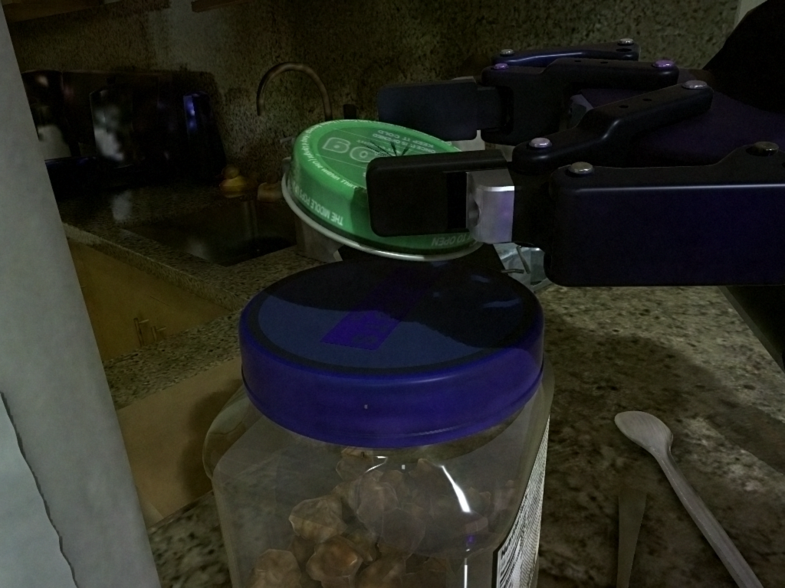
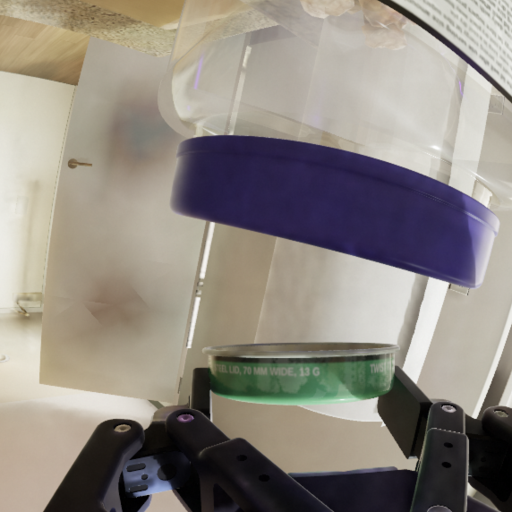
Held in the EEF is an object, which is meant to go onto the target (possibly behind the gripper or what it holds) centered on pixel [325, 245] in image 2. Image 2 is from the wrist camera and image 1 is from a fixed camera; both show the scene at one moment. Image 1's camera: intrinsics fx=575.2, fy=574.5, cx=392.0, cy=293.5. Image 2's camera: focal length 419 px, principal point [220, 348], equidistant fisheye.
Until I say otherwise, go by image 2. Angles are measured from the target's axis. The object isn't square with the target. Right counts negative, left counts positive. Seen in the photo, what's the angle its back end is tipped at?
-16°

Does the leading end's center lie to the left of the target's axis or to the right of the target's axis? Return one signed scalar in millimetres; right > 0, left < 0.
0.3

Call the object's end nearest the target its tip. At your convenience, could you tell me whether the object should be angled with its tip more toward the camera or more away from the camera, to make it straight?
Toward

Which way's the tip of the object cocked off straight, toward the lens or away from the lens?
Away
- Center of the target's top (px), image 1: [390, 302]
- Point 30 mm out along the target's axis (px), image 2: [306, 323]

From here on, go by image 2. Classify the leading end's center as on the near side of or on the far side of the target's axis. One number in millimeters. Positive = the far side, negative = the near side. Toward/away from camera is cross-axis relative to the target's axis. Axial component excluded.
-0.3
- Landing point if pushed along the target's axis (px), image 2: [326, 245]
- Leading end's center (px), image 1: [387, 202]
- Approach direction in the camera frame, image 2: [0.20, -0.93, -0.31]
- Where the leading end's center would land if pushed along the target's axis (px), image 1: [391, 302]
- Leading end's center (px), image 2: [301, 345]
